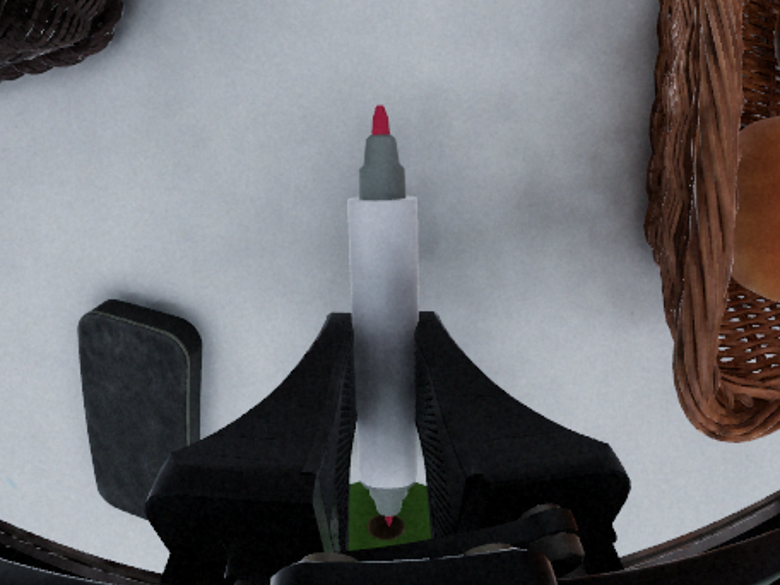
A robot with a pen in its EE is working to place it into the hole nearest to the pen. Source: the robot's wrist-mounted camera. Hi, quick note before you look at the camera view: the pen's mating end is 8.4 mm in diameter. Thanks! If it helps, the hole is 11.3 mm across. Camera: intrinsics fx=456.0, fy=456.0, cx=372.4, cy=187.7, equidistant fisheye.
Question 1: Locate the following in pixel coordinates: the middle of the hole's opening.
(386, 526)
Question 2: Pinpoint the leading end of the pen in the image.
(389, 525)
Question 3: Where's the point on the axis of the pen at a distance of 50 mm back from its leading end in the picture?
(386, 393)
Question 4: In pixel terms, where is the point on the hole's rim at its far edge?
(386, 514)
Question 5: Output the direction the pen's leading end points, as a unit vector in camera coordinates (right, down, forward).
[0.03, 1.00, 0.05]
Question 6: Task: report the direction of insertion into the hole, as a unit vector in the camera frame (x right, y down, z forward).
[0.01, 0.99, 0.10]
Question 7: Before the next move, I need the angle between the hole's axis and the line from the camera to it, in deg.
42 deg
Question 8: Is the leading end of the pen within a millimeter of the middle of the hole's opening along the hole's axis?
No
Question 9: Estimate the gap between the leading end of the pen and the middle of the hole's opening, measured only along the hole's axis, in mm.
5 mm
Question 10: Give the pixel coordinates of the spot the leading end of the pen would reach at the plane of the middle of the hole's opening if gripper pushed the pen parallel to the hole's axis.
(389, 535)
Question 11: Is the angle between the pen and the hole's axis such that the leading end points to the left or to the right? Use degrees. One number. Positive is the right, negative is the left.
1
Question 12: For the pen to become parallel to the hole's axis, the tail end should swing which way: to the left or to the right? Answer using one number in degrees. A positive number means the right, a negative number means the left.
1
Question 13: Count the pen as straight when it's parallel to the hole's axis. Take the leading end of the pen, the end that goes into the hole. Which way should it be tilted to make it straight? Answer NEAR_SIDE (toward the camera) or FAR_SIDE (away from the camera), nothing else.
FAR_SIDE
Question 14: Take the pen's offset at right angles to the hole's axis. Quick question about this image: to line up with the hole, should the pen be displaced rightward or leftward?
It should be displaced leftward.
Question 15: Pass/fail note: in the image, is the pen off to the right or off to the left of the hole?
Off to the right
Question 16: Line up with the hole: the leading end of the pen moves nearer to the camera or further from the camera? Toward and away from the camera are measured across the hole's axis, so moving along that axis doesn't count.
Further
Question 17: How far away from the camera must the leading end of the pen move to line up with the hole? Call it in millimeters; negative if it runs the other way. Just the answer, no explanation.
4
